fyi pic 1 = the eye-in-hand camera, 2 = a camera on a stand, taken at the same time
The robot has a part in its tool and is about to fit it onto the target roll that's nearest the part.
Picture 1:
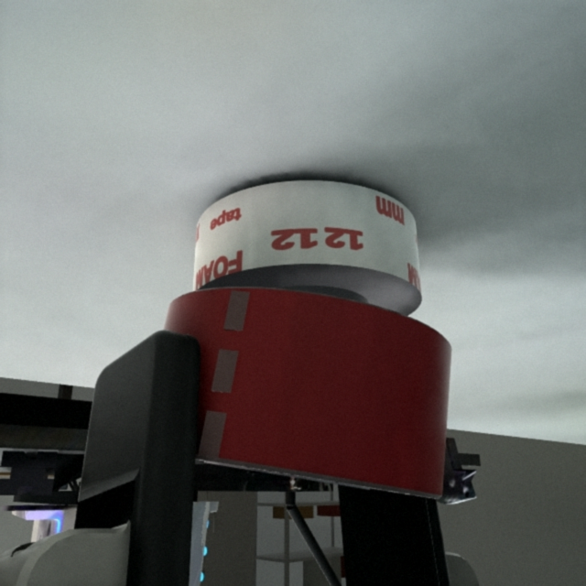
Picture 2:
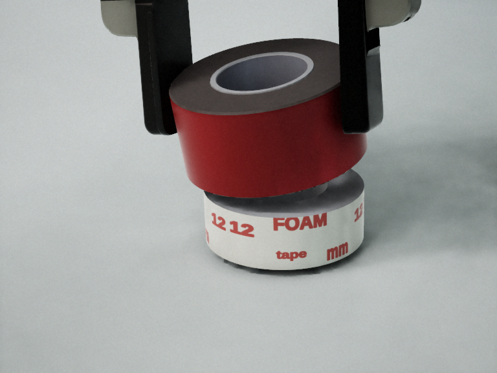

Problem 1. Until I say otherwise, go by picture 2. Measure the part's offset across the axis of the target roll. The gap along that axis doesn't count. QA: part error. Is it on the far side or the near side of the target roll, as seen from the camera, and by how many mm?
Far side, 5.0 mm
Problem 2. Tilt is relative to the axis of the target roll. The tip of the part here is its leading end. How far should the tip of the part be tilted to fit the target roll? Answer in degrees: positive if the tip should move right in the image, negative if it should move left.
-8°
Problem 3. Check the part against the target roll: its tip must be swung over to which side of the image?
Left
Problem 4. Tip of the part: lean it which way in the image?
Left
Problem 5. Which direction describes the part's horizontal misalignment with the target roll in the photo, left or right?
Left
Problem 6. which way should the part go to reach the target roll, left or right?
right
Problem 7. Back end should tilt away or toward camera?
away
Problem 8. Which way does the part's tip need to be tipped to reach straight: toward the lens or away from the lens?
Toward the lens, by 4°.
